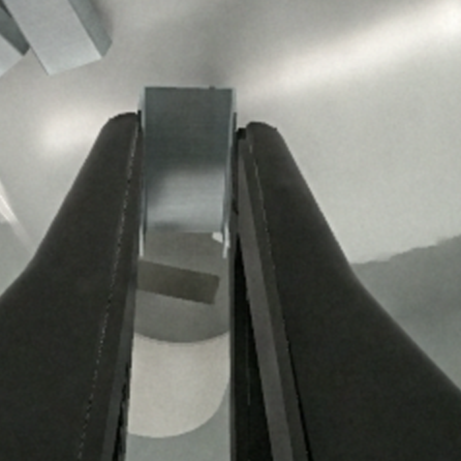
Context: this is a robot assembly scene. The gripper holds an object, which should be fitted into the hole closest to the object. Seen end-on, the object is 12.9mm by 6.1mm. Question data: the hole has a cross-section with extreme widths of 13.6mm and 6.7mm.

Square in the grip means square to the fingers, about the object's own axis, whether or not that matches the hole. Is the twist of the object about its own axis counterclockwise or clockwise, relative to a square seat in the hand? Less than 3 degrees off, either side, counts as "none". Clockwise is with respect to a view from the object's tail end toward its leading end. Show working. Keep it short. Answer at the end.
Across its leading end, its midline runs from (141, 242) to (225, 244)
Square in the fingers, that would run from (141, 242) to (225, 243)
So it's rolled about 1° clockwise
Answer: none
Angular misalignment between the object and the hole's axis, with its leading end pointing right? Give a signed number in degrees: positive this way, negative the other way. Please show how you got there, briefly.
Leading end at (183, 243)
20 mm back along its center line: (186, 150)
If it were straight, that would be at (201, 150)
The difference has a component of 15.2 px left
At about 7.16 px/mm, that's 15.2 / 7.16 = 2.1 mm
Its tail end leans asin(2.1 / 20) = 6° that way, so its leading end points right
Answer: 6
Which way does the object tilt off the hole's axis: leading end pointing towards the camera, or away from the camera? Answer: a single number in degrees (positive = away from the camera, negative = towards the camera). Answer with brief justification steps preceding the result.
Leading end at (183, 243)
20 mm back along its center line: (186, 150)
If it were straight, that would be at (201, 150)
The difference has a component of 1.8 px towards the camera
At about 4.31 px/mm, that's 1.8 / 4.31 = 0.4 mm
Its tail end leans asin(0.4 / 20) = 1° that way, so its leading end points away from the camera
Answer: 1
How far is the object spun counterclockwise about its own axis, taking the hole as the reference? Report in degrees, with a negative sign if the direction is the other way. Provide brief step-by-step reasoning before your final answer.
Across its leading end, its midline runs from (141, 242) to (225, 244)
Matched to the hole, that would run from (142, 237) to (225, 248)
So it's rolled about 9° counterclockwise
Answer: 9
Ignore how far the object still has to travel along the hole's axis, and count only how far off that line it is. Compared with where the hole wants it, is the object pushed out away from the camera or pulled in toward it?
Pushed out
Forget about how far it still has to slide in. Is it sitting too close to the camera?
No
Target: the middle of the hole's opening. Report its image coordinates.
(175, 282)
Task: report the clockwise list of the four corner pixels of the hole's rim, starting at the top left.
(137, 259), (220, 275), (214, 305), (128, 287)
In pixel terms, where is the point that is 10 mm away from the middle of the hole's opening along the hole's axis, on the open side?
(183, 242)
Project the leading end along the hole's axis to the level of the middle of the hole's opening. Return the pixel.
(177, 273)
